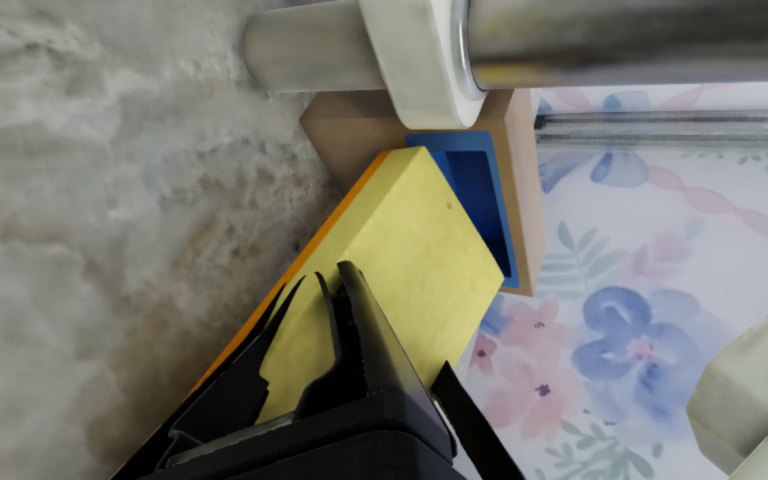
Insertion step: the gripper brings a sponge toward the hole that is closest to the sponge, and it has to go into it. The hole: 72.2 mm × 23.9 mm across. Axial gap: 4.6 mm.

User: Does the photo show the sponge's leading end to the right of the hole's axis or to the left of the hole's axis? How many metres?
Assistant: 0.0080 m left
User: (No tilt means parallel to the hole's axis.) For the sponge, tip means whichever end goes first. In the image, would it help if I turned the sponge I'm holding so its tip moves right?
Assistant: No
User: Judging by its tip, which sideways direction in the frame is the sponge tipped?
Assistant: Right
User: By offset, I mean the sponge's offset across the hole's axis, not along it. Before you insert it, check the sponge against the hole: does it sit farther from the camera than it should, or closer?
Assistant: Closer
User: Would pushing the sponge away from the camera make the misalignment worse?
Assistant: No
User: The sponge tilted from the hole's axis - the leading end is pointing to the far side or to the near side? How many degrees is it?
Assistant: 7° to the near side
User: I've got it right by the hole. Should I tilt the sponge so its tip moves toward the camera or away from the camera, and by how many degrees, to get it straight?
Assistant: Tip away from the camera, 7°
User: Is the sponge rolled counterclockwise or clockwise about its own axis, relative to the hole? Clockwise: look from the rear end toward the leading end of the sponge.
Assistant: Counterclockwise
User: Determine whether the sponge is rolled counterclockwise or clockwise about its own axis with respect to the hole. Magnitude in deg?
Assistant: 14° counterclockwise
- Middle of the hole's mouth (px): x=470, y=221
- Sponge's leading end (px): x=448, y=216
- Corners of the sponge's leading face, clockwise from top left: x=381, y=146, x=426, y=144, x=507, y=277, x=465, y=268
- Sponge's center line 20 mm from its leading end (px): x=421, y=258
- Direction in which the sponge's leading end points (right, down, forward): [0.54, -0.76, 0.36]
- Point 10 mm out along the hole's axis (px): x=462, y=242
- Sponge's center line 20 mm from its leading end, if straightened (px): x=431, y=260
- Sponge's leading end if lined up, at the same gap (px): x=466, y=231
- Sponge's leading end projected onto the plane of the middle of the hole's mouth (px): x=452, y=206
